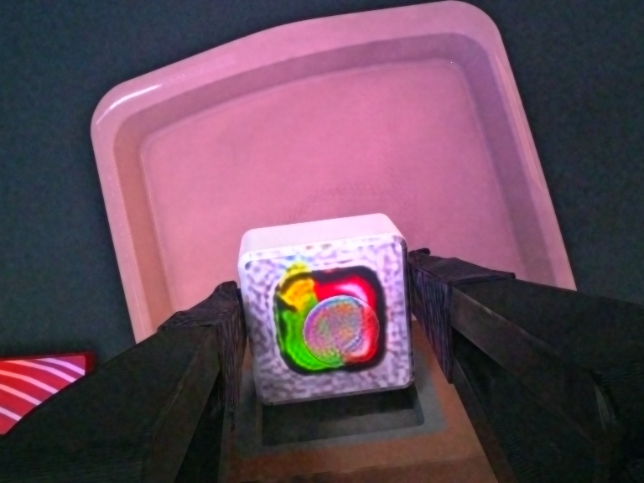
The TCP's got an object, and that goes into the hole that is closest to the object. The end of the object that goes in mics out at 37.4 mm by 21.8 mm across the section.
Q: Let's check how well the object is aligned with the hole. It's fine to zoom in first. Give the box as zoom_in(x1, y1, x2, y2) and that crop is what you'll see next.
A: zoom_in(130, 103, 510, 483)
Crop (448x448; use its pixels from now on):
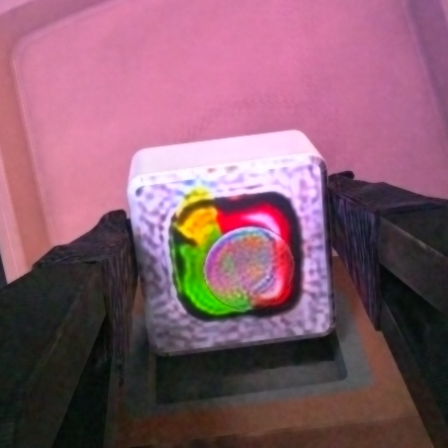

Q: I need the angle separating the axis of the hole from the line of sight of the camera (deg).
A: 45

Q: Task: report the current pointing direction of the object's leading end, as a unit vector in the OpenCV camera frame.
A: [0.10, 0.96, 0.26]

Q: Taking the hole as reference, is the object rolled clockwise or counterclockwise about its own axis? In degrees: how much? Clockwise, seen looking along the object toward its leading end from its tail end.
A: 2° counterclockwise

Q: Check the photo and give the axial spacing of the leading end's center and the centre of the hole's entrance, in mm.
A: 3

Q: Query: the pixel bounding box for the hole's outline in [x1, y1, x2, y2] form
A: [148, 299, 349, 406]

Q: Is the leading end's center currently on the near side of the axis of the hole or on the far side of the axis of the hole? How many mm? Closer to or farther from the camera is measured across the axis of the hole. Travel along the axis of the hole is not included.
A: 3 mm to the far side

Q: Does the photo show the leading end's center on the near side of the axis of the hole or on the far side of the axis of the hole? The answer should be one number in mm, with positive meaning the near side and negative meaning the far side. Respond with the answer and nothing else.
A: -3

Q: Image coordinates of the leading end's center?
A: (240, 325)

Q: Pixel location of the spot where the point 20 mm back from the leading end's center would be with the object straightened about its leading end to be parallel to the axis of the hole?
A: (232, 249)

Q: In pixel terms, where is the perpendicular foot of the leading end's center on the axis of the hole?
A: (242, 337)

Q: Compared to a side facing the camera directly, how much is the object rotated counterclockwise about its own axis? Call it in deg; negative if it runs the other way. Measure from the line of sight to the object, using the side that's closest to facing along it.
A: 3

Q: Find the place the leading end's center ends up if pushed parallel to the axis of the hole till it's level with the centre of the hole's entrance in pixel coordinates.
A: (242, 337)

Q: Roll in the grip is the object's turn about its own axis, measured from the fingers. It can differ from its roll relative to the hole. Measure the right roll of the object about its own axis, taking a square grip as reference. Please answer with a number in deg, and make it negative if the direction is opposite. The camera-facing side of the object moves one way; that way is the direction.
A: 0

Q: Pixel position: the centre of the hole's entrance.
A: (243, 349)

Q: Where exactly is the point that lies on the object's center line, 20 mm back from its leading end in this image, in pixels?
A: (231, 236)

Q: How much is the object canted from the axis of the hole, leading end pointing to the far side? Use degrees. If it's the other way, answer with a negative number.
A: -16
